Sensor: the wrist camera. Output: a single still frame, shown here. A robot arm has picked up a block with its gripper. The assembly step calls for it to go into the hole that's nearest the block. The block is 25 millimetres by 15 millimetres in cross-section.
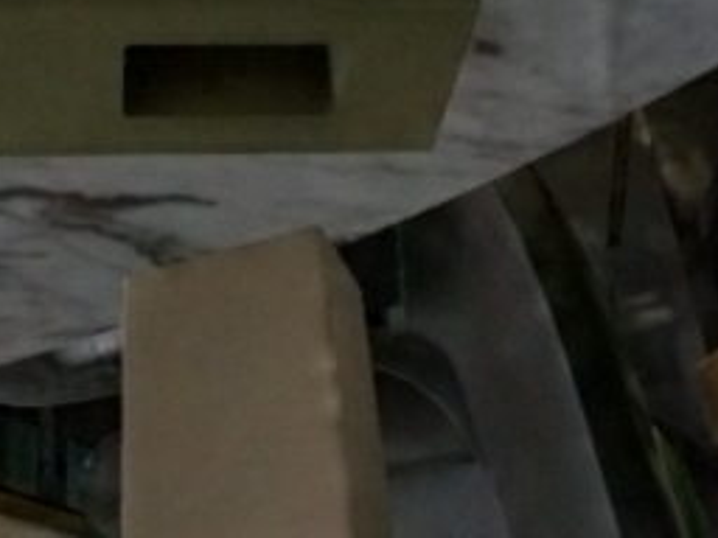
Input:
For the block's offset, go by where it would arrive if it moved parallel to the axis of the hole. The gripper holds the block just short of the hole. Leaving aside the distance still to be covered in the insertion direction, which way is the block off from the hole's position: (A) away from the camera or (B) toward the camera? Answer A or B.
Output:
A

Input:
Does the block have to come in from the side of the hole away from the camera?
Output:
Yes

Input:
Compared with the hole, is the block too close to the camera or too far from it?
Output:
Too far

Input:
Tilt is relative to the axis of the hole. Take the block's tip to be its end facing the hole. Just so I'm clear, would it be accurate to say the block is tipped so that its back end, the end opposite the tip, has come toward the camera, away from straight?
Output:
Yes

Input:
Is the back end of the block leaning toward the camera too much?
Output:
Yes

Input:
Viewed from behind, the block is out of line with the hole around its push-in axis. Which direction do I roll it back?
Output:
Clockwise

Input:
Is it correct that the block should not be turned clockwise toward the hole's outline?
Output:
No
